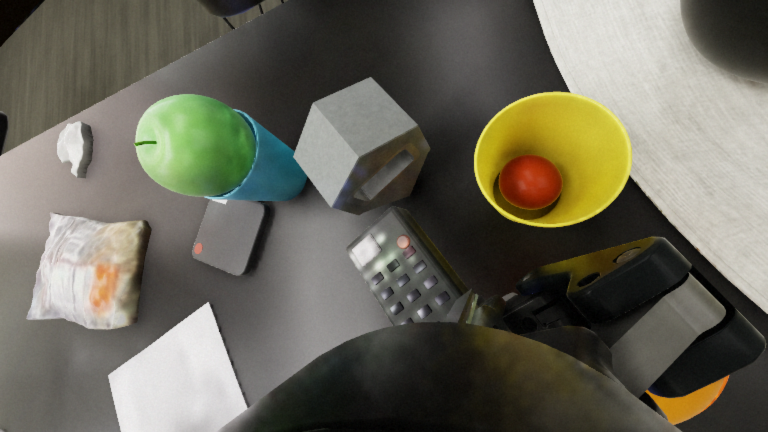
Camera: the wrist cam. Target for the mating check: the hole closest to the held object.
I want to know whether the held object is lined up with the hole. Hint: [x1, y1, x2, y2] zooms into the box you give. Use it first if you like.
[190, 90, 490, 390]
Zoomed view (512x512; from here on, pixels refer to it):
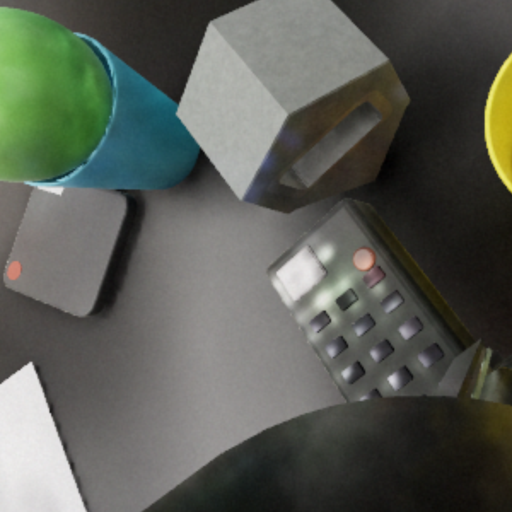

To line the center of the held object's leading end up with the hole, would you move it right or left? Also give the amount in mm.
right, 27.0 mm

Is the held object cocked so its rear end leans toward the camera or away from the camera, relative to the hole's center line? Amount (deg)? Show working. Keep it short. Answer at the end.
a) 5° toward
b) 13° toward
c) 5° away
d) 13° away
If it were straight, the held object would be seen about 73° from end-on
It's seen about 68° from end-on
Its rear end leans 73 - 68 = 5° toward the camera, so its leading end points away from the camera
Answer: a

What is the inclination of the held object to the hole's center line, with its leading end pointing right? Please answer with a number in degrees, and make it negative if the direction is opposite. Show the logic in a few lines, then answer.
Leading end at [316, 235]
50 mm back along its center line: [391, 342]
If it were straight, that would be at [398, 339]
The difference has a component of 6.6 px left
At about 2.79 px/mm, that's 6.6 / 2.79 = 2.4 mm
Its rear end leans asin(2.4 / 50) = 3° that way, so its leading end points right
Answer: 3

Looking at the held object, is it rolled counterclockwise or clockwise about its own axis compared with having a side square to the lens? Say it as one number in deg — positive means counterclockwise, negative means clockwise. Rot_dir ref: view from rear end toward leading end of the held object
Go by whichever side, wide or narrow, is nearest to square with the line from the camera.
19

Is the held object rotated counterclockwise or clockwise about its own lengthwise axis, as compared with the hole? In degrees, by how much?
counterclockwise, 5°

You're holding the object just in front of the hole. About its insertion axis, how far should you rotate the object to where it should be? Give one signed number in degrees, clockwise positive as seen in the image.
+5°

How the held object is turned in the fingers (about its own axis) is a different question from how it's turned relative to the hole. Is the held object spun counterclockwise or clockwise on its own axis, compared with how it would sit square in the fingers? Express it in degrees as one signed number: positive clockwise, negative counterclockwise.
-10
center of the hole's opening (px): [332, 148]

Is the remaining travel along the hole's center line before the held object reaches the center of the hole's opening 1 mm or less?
no
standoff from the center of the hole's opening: 25.3 mm
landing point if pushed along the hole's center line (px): [280, 188]
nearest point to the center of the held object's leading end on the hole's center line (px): [370, 192]
